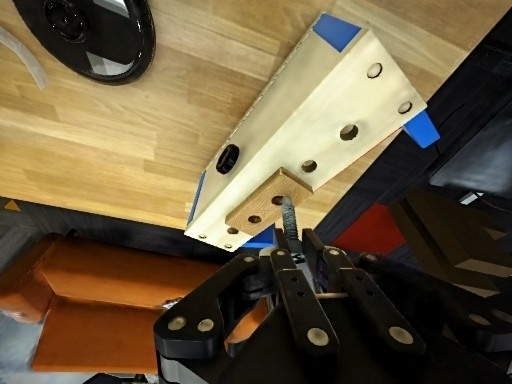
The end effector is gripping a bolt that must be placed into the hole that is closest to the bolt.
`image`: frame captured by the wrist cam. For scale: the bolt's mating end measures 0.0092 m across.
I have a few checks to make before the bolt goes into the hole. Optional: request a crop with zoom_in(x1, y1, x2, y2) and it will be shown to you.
zoom_in(230, 150, 330, 250)
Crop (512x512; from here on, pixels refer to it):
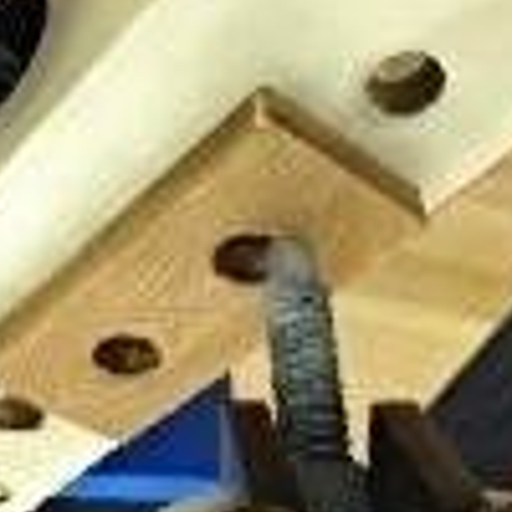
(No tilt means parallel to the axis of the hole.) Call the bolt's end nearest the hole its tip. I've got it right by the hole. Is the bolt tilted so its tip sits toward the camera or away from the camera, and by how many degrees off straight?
Tip toward the camera, 11°
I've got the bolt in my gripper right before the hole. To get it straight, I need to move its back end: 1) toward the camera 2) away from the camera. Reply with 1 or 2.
1
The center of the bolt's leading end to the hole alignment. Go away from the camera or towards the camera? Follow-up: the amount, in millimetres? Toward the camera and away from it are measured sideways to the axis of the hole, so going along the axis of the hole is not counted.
7.1 mm away
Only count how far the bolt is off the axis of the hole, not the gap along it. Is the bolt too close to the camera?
Yes.
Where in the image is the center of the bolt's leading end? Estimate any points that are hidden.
(290, 248)
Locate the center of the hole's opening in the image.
(249, 260)
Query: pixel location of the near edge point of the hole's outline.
(245, 235)
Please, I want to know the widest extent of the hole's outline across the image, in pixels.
73
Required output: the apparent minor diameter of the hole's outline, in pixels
49
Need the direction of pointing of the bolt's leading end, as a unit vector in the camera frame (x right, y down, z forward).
[-0.02, -0.82, 0.57]
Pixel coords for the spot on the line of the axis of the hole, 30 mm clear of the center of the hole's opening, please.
(262, 395)
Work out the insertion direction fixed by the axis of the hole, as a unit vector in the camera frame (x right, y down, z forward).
[0.01, -0.70, 0.71]
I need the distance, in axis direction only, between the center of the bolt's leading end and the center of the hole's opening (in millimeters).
4.7
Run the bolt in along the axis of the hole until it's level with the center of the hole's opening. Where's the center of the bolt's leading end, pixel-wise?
(287, 228)
